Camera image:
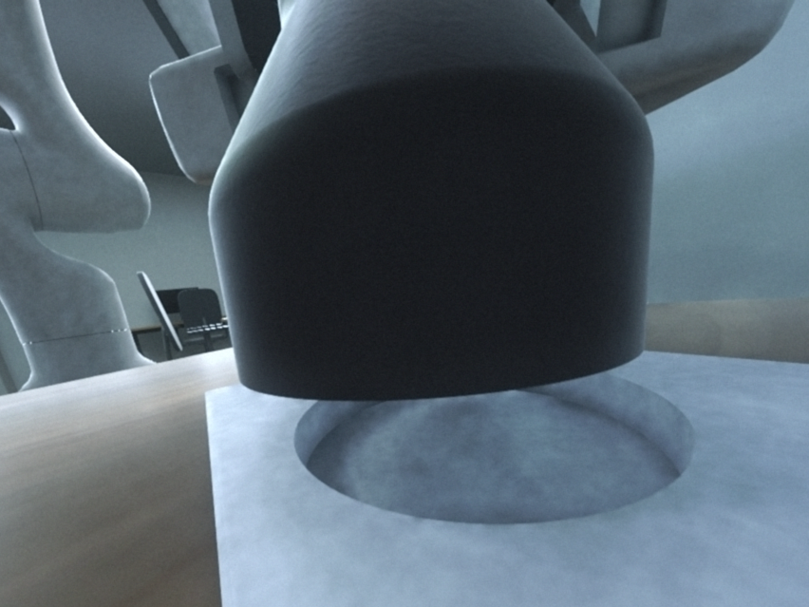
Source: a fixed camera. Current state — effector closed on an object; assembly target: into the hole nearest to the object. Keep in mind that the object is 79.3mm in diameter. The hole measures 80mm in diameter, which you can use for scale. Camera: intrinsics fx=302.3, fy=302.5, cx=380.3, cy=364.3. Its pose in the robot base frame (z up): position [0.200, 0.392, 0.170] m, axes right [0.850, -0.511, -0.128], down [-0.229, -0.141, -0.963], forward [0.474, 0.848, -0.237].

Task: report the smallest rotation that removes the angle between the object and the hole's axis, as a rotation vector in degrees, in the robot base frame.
[2, -3, 0]
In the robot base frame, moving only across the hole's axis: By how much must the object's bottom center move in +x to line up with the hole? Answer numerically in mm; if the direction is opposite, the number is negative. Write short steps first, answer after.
Move right ≈ 8.2 mm, along [0.76, -0.65, 0.00]
Move away from the camera ≈ 0.9 mm, along [0.65, 0.76, 0.00]
x: 8.2 × 0.76 + 0.9 × 0.65 = 6.8 mm
Answer: 6.8
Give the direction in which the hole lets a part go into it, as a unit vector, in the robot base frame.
[0.00, 0.00, -1.00]
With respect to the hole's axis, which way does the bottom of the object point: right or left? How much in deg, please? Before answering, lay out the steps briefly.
Bottom at (421, 349)
50 mm back along its center line: (402, 110)
If it were straight, that would be at (397, 101)
The difference has a component of 3.3 px right
At about 5.05 px/mm, that's 3.3 / 5.05 = 0.7 mm
Its top leans asin(0.7 / 50) = 1° that way, so its bottom points left
Answer: Left, 1°
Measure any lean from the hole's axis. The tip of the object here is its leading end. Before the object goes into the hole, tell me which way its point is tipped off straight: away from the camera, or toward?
Toward
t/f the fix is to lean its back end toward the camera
true
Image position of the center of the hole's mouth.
(460, 400)
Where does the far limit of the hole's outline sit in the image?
(451, 360)
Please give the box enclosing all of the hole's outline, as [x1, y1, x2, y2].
[293, 358, 696, 522]
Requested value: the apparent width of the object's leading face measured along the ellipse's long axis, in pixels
406 px
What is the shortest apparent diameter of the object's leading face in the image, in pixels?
67 px
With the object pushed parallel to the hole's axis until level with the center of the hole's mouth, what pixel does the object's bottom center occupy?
(427, 403)
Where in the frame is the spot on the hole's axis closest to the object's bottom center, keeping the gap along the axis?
(457, 345)
